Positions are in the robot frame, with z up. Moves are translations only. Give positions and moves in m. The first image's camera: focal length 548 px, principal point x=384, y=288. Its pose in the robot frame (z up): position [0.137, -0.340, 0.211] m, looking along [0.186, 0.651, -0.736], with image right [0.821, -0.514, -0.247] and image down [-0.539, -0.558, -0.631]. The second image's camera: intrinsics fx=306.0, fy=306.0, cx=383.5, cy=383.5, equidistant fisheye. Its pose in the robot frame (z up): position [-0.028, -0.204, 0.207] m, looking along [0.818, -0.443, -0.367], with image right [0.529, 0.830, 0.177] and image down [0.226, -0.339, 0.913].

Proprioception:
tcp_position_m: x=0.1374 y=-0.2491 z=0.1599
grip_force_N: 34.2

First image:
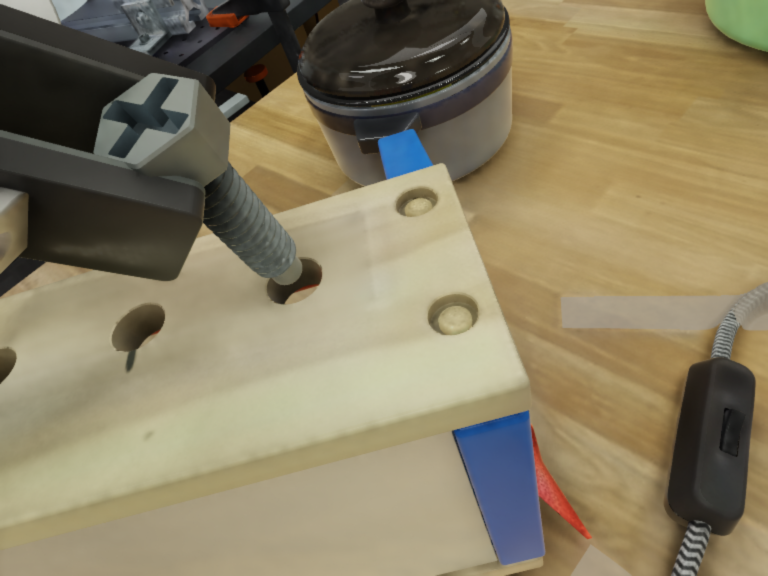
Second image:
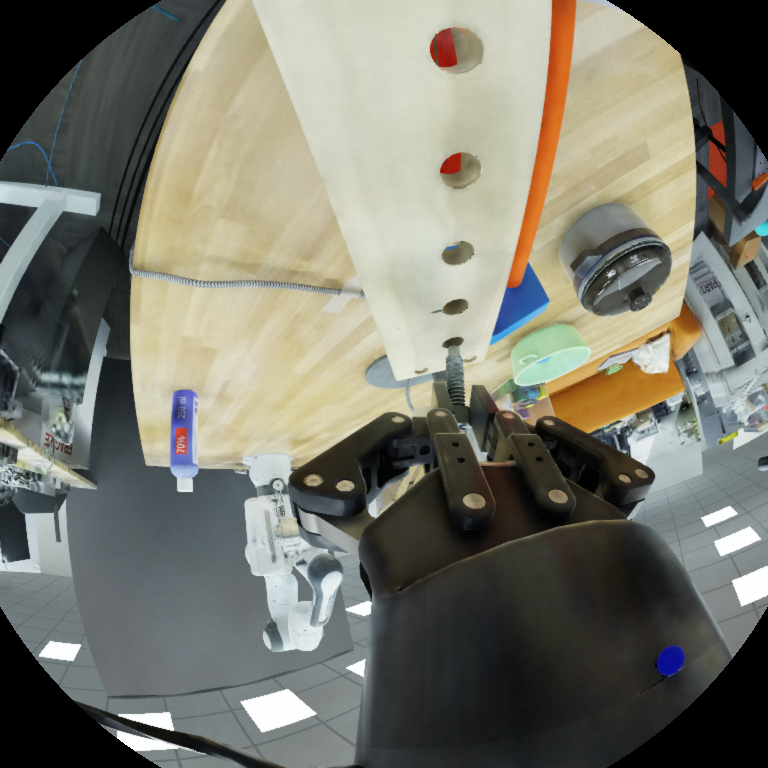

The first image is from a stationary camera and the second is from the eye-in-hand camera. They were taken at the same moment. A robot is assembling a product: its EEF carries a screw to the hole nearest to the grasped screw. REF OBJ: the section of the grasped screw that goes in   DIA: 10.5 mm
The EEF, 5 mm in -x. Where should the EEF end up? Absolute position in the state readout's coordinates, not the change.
x=0.1324 y=-0.2491 z=0.1599
